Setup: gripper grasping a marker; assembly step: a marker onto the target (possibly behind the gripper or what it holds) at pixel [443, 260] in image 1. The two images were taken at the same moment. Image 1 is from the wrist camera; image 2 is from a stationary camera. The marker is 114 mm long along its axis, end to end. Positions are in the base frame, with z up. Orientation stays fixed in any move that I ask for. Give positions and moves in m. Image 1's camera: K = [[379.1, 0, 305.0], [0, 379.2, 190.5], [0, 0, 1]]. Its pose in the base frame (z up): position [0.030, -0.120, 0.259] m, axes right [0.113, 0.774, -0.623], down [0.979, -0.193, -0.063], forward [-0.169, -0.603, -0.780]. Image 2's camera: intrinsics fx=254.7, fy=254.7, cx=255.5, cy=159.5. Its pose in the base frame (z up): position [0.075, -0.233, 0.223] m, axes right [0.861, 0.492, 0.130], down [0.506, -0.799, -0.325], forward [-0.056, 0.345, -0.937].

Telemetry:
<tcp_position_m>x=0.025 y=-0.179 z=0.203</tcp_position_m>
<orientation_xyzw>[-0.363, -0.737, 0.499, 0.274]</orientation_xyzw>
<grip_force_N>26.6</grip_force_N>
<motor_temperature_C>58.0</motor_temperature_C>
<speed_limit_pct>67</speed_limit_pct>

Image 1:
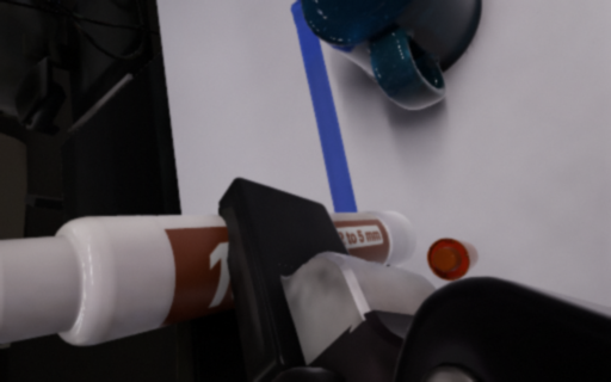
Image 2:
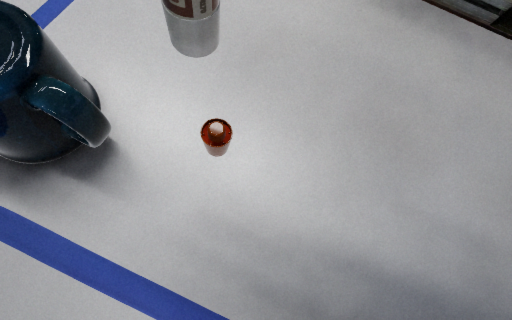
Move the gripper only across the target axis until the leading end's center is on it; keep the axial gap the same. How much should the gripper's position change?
x=0.011 y=-0.004 z=0.000

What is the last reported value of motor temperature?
58.0 C

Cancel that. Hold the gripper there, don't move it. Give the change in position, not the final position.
x=0.000 y=0.000 z=0.000
